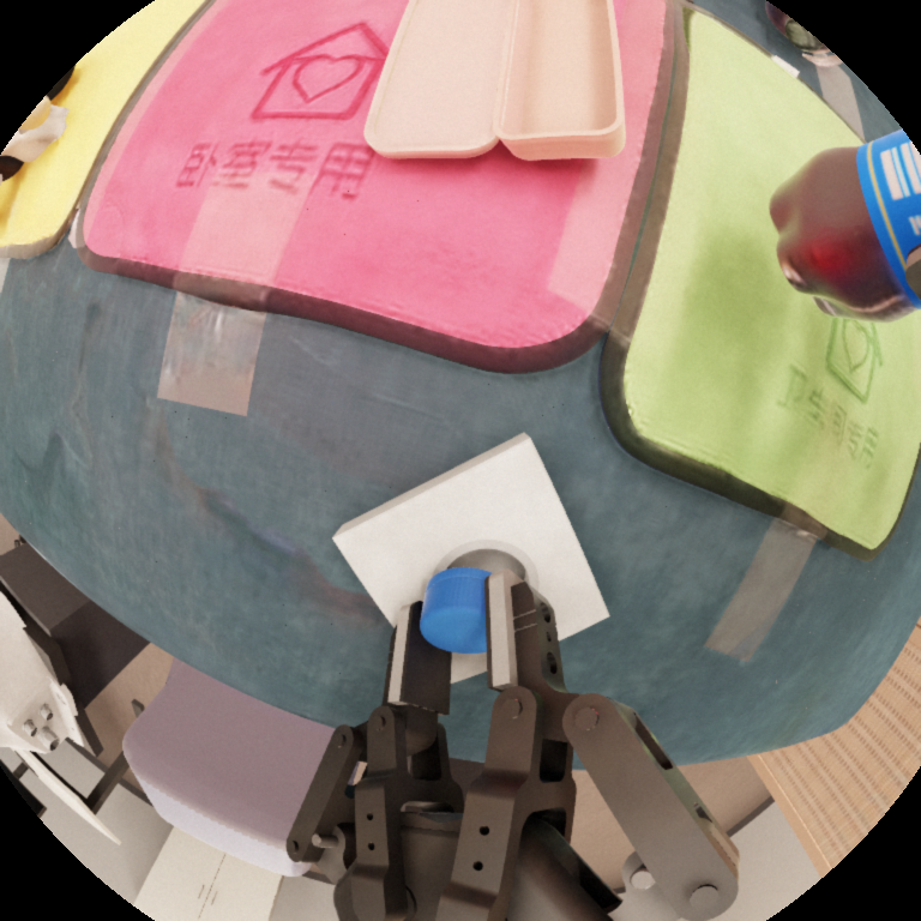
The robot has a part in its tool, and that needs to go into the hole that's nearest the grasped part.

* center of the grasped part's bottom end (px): (469, 593)
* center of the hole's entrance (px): (485, 588)
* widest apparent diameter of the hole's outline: 89 px
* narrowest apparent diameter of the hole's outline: 74 px
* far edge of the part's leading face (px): (473, 617)
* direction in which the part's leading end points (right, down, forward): [0.11, -0.54, 0.83]
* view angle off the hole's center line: 31°
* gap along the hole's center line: 7.4 mm
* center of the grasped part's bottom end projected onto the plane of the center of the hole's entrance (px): (468, 583)
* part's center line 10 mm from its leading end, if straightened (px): (469, 609)
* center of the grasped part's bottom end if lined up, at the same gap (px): (486, 599)

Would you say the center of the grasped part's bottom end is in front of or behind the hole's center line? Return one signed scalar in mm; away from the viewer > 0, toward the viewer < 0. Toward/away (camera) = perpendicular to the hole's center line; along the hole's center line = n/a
-2.8

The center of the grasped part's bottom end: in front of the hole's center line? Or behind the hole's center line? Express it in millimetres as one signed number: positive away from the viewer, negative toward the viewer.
-2.8

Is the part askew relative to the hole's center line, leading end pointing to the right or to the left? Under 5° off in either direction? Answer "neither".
right

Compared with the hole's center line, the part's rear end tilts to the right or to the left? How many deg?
8° left

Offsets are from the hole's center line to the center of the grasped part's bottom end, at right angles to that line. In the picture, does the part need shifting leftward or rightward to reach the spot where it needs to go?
It needs shifting rightward.

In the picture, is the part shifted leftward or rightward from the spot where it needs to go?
It's shifted leftward.

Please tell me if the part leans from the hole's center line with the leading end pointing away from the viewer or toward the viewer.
toward
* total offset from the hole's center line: 6.6 mm
